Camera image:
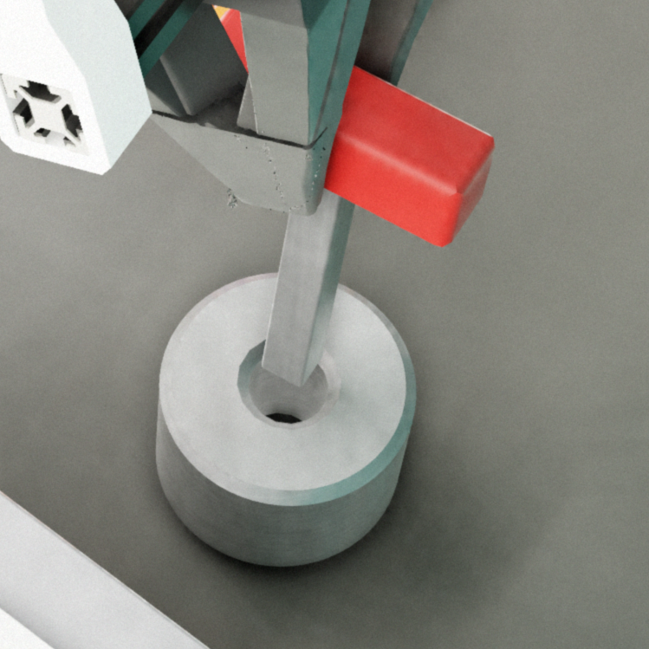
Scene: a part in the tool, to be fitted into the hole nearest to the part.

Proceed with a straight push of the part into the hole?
Not yet. Tilt the part's top 8° toward the viewer, pivoting on its bottom. Then guide it straight in.

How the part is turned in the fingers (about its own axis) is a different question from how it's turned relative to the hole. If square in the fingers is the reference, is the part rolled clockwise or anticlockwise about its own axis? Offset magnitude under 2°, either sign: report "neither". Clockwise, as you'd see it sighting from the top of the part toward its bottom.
neither

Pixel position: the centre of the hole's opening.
(289, 382)

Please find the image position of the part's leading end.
(291, 362)

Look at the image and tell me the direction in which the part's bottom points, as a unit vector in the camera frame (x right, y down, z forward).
[-0.15, 0.52, 0.84]

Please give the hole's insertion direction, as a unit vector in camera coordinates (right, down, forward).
[-0.11, 0.41, 0.91]

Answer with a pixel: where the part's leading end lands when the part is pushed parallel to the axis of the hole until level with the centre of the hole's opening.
(289, 373)

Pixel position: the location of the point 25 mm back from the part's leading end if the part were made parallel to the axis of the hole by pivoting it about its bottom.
(301, 296)
